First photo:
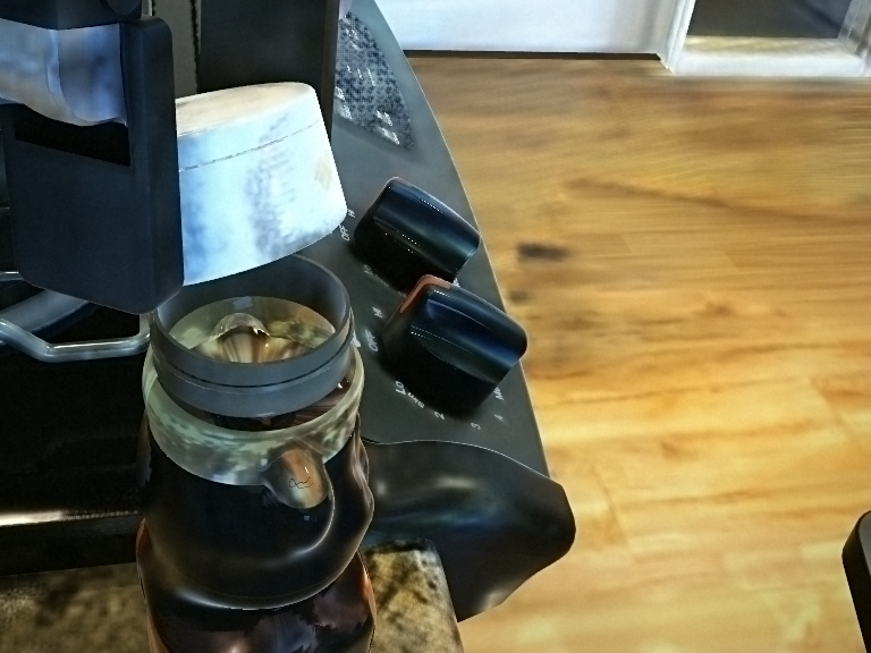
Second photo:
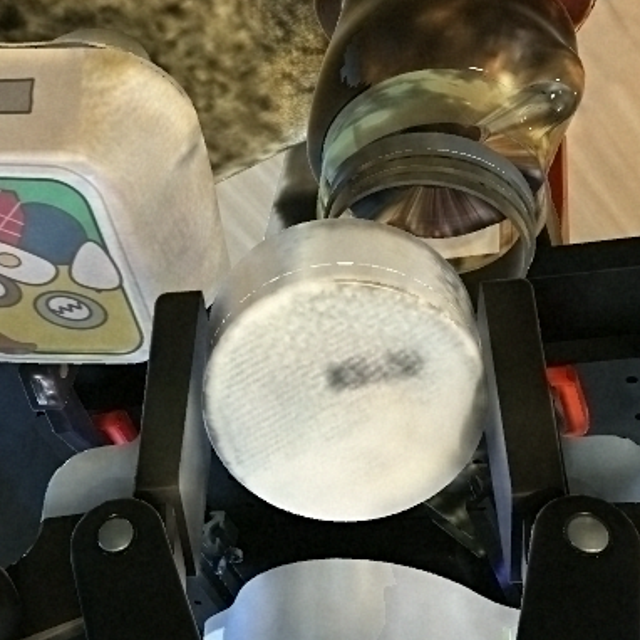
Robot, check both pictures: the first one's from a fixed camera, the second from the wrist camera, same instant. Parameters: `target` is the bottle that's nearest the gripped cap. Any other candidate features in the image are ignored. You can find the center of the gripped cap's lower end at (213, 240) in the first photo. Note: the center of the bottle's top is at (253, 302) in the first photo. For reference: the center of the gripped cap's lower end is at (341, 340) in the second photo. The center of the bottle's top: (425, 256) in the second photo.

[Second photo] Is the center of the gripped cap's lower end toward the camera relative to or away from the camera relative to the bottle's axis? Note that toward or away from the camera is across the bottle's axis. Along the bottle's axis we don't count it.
away
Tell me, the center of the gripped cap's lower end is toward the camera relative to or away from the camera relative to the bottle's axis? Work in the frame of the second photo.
away
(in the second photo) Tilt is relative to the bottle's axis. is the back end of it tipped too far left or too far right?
right
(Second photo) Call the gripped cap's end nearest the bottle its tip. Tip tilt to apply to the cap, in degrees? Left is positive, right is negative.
-7°
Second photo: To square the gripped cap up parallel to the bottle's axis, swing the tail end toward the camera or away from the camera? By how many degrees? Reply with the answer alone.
away, 22°
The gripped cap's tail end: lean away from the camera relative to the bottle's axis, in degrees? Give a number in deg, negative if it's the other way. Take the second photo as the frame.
-22
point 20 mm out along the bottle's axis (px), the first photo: (251, 201)
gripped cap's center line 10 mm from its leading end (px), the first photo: (195, 175)
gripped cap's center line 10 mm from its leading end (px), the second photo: (342, 374)
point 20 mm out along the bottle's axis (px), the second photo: (415, 351)
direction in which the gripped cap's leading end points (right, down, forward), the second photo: [0.06, -0.42, 0.91]
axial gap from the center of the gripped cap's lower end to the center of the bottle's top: 0.0192 m
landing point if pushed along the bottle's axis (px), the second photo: (355, 251)
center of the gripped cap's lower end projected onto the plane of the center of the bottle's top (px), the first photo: (217, 339)
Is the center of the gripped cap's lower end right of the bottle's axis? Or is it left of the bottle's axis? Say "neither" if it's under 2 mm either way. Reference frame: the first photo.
left
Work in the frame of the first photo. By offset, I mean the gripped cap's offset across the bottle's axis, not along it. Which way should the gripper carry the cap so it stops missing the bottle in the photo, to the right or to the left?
It should carry it to the right.
